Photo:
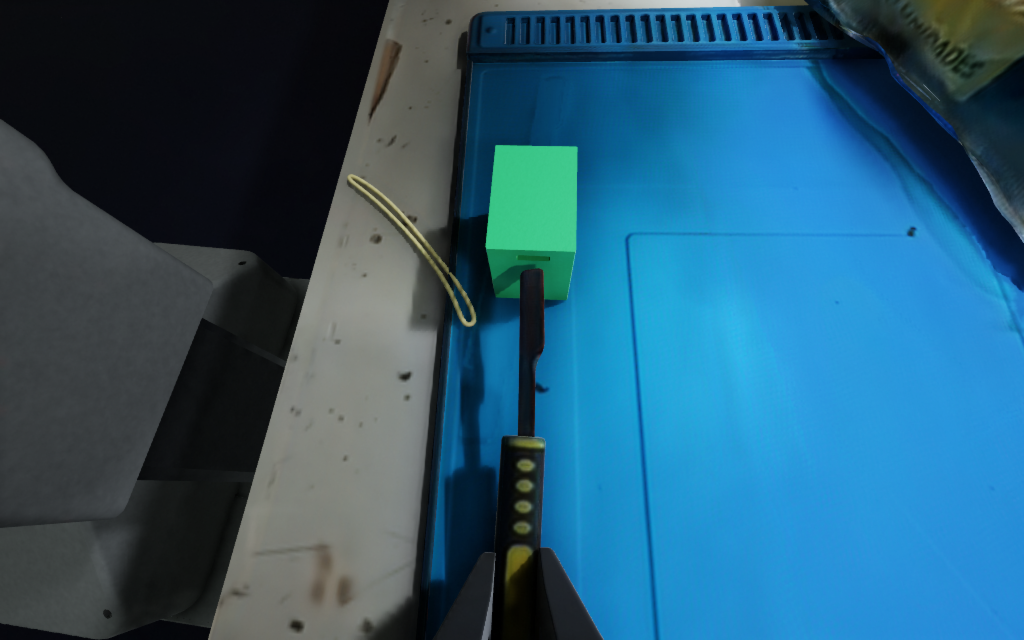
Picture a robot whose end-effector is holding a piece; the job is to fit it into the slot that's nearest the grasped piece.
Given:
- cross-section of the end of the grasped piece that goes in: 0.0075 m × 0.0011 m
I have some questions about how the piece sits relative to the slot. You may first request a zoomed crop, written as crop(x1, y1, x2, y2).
crop(450, 240, 600, 390)
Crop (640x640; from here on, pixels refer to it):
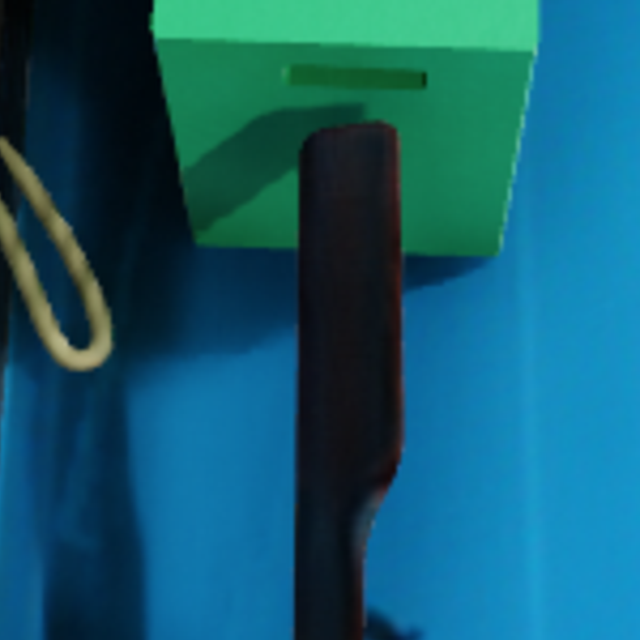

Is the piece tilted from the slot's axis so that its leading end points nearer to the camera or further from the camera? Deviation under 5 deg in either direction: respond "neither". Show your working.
If it were straight, the piece would be seen about 62° from end-on
It's seen about 70° from end-on
Its back end leans 70 - 62 = 8° further from the camera, so its leading end points nearer to the camera
Answer: nearer
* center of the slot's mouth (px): (354, 77)
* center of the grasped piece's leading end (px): (353, 120)
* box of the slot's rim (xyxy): [282, 65, 427, 90]
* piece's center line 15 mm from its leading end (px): (341, 349)
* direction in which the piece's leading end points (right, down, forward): [0.06, -0.97, 0.22]
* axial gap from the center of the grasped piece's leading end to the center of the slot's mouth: 2.3 mm
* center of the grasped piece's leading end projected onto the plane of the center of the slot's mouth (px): (355, 89)
